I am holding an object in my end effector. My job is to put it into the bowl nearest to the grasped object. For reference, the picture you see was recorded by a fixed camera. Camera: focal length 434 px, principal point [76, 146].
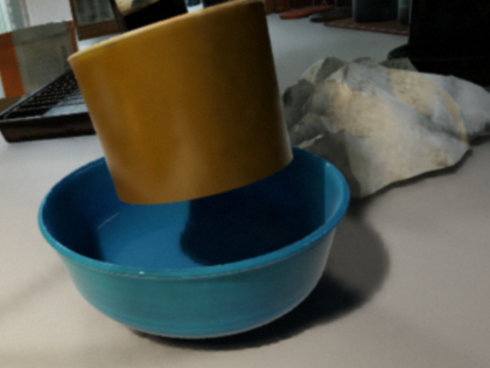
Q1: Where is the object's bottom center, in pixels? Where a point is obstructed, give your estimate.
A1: [199, 174]
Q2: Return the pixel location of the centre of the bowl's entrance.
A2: [178, 185]
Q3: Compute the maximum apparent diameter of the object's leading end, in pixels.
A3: 180 px
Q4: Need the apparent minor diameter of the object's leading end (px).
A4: 45 px
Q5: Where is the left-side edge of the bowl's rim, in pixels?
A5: [47, 198]
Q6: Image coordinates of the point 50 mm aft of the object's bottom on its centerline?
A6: [166, 45]
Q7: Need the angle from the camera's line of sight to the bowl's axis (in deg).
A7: 65.3 deg
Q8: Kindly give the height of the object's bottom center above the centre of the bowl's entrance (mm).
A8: 7 mm
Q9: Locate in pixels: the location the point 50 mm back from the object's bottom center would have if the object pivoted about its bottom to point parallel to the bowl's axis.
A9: [184, 42]
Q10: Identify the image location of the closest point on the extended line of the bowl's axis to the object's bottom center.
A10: [176, 169]
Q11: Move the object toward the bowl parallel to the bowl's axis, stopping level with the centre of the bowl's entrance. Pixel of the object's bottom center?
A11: [201, 190]
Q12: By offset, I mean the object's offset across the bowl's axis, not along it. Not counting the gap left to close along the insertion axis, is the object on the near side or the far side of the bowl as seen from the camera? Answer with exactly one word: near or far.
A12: near
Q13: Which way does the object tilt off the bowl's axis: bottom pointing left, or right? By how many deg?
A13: Right, 7.1 deg
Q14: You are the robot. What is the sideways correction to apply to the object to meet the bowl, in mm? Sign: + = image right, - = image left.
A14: -9 mm
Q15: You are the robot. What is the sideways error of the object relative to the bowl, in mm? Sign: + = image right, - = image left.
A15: +9 mm
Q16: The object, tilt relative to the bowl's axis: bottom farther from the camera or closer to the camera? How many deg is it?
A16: Closer, 8.9 deg
